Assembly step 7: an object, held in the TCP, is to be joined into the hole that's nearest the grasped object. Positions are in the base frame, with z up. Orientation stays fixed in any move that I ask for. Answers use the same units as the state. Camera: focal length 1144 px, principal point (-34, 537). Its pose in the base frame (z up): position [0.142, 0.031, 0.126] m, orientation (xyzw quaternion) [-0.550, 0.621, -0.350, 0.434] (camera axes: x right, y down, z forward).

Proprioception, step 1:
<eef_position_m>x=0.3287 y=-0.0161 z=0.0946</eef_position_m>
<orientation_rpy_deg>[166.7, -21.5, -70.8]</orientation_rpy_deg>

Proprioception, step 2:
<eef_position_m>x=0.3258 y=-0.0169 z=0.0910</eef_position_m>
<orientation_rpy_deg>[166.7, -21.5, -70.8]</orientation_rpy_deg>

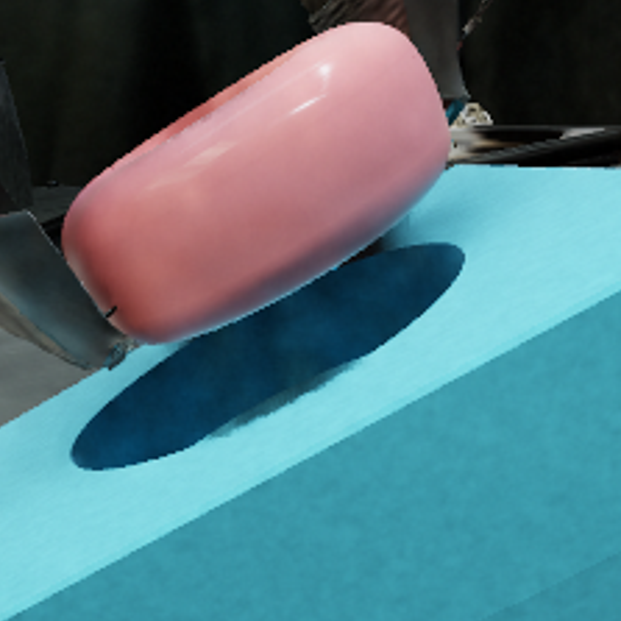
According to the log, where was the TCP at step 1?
x=0.3287 y=-0.0161 z=0.0946
